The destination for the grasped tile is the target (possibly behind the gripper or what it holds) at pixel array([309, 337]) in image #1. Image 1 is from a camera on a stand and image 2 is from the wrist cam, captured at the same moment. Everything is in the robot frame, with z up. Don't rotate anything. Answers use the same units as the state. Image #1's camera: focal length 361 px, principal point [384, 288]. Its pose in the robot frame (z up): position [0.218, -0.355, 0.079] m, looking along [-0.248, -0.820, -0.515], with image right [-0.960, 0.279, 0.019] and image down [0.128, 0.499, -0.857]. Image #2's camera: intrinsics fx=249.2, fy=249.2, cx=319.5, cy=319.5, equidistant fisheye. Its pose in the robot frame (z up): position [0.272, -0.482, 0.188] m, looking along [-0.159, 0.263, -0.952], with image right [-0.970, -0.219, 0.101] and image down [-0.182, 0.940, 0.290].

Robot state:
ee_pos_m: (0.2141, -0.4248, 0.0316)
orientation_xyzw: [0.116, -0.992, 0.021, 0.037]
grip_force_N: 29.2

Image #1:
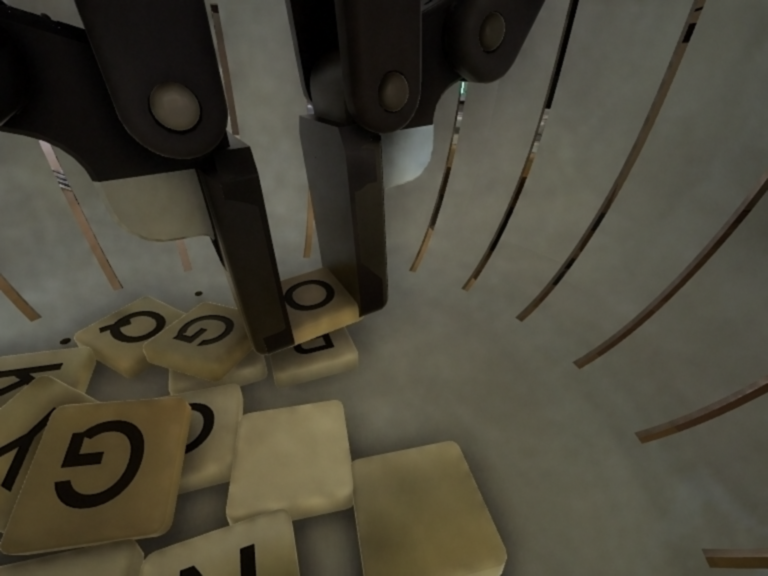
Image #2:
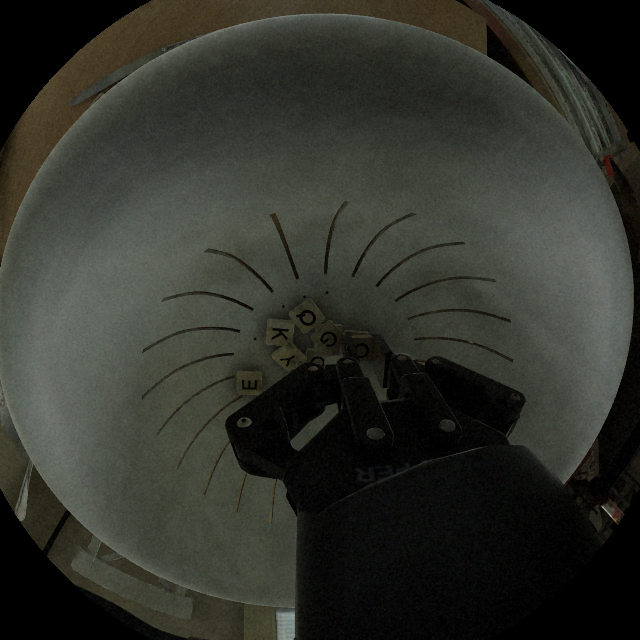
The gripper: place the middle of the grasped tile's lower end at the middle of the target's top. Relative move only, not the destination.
(0.0012, 0.0010, -0.0069)
